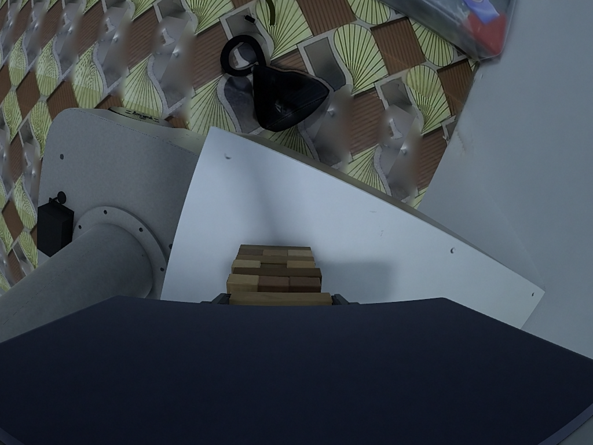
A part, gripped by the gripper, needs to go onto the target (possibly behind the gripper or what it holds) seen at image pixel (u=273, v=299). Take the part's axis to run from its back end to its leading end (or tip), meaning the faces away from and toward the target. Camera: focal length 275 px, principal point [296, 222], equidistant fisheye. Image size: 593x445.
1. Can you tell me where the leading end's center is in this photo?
[280, 306]
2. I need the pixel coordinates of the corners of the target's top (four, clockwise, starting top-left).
[256, 284], [289, 285], [288, 312], [257, 311]
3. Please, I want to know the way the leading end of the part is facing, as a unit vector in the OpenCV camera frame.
[-0.05, -0.20, 0.98]
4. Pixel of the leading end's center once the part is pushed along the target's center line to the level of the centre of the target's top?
[280, 300]
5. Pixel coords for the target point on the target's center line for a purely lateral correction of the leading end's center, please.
[272, 305]
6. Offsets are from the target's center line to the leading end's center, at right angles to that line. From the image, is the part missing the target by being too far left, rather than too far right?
No
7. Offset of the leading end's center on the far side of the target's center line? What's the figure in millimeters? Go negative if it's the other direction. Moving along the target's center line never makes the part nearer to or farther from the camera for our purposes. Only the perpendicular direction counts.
0.6
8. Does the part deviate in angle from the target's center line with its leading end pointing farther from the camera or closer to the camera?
farther
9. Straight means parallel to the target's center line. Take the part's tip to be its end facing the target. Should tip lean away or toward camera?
toward
